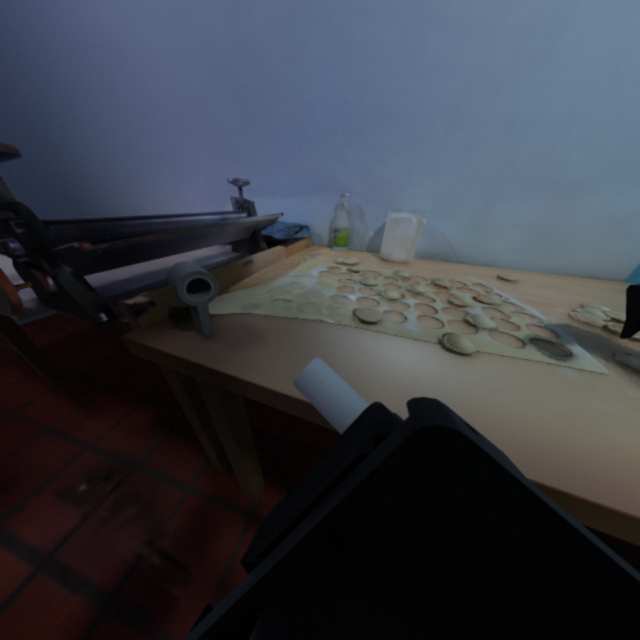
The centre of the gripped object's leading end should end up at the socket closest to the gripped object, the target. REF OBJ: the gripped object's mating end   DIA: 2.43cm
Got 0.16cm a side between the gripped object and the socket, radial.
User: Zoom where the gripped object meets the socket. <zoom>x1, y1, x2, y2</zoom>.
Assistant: <zoom>120, 190, 360, 430</zoom>
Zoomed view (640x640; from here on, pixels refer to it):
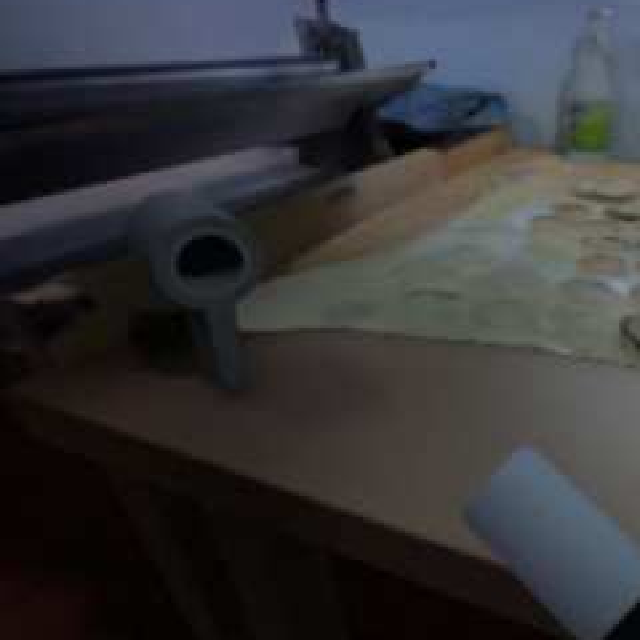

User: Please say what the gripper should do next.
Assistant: Swing the gripped object's back end 6 deg left and 21 deg up in the image, pivoting on its leading end. Shift the gripped object 7 mm left and 2 mm down in the image. Then guide it straight in.
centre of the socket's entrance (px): (211, 264)
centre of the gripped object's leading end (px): (496, 481)
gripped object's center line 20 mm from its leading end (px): (556, 539)
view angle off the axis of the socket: 24 deg
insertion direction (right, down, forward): [-0.70, -0.40, 0.59]
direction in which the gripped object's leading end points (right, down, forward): [-0.73, -0.63, 0.27]

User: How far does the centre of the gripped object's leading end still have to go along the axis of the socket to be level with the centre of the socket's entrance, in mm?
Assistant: Can't tell exactly at this size: about 185 to 215 mm. A closer look would settle it.
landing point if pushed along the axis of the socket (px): (225, 255)
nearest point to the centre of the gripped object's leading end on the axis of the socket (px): (475, 503)
